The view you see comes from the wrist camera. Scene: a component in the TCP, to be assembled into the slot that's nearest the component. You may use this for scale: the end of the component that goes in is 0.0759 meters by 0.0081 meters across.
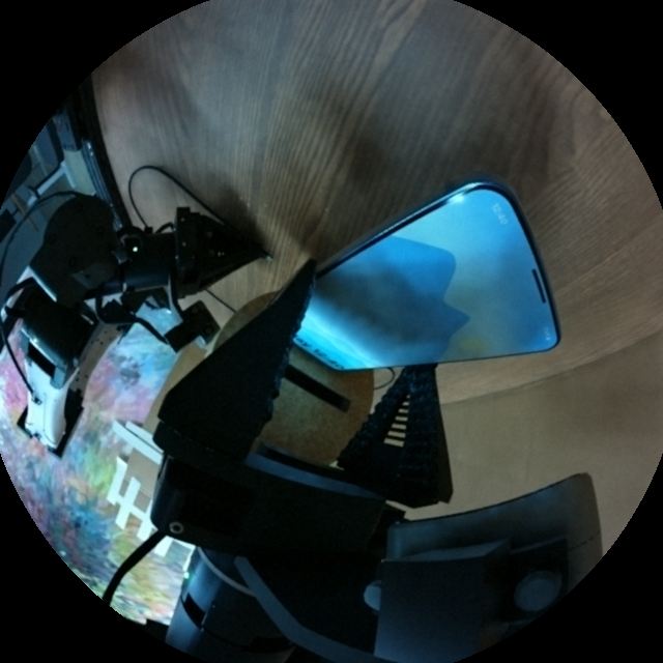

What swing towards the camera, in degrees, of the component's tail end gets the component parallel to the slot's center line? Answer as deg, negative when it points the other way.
-2

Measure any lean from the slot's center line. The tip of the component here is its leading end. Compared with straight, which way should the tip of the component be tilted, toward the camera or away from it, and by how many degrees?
Toward the camera, 2°

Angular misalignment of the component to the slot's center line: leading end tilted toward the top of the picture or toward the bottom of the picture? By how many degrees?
up, 1°
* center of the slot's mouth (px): (305, 382)
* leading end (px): (300, 341)
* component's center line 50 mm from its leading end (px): (339, 330)
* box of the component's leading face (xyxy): [261, 311, 335, 368]
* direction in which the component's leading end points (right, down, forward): [-0.56, 0.16, 0.82]
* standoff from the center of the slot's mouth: 2.5 mm
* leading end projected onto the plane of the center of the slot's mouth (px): (298, 342)
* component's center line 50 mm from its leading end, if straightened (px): (341, 329)
